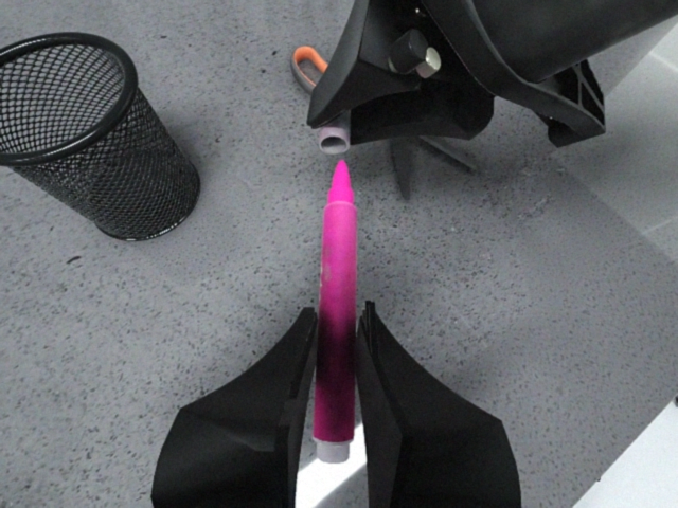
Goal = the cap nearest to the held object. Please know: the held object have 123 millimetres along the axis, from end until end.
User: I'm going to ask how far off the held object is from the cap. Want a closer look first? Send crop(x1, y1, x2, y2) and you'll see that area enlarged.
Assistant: crop(310, 100, 420, 210)
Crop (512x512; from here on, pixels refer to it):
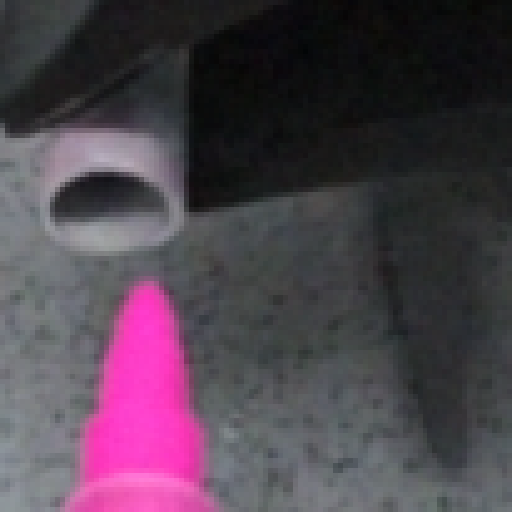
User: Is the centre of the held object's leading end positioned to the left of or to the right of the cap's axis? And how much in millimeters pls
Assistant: right, 4.2 mm
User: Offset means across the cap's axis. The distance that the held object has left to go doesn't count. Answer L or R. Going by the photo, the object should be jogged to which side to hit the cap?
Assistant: L
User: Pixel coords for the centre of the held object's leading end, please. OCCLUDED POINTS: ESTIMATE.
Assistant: (148,285)
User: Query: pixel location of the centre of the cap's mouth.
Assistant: (109,212)
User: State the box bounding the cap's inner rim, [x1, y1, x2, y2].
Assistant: [49, 170, 169, 249]
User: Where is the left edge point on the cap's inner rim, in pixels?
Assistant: (48,209)
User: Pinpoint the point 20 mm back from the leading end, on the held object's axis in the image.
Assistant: (142,461)
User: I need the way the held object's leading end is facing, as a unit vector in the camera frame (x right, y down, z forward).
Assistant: [0.03, -0.95, 0.31]
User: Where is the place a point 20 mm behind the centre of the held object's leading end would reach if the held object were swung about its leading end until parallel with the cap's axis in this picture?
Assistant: (143,459)
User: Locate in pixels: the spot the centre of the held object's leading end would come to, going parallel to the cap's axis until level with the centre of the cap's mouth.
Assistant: (150,208)
